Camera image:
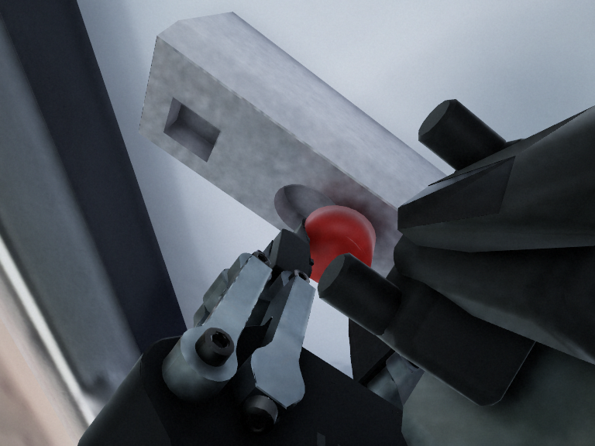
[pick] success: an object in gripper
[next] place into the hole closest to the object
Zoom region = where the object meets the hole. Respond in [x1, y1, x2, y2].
[250, 110, 480, 340]
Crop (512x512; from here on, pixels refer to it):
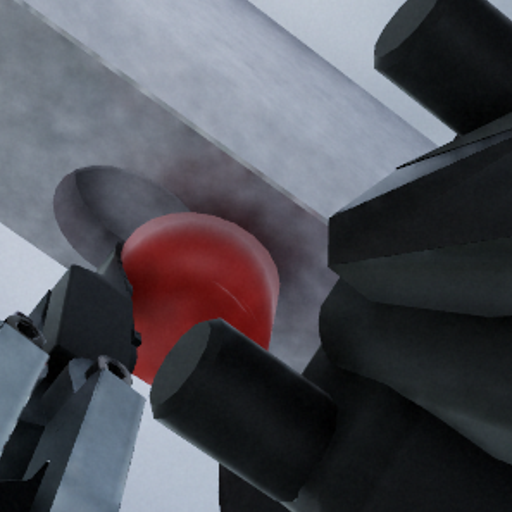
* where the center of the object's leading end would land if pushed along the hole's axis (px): x=208, y=258
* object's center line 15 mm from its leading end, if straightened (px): x=169, y=336
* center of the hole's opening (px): x=127, y=230
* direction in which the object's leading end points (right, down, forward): [0.26, -0.60, 0.76]

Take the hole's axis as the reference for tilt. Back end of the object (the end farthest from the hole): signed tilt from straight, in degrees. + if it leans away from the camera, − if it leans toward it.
-12.0°

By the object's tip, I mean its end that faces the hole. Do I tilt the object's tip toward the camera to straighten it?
Yes.
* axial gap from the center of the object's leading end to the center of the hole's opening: 6 mm
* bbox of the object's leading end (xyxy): [119, 212, 280, 339]
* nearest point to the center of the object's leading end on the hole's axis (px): x=116, y=250

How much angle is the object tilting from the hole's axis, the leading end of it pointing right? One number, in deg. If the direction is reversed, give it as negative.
-5.7

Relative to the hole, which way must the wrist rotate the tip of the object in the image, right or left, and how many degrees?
Right, 5.7 degrees
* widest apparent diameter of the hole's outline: 167 px
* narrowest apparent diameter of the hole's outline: 105 px
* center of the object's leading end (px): x=197, y=278
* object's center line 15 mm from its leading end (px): x=182, y=330
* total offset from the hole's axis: 17 mm
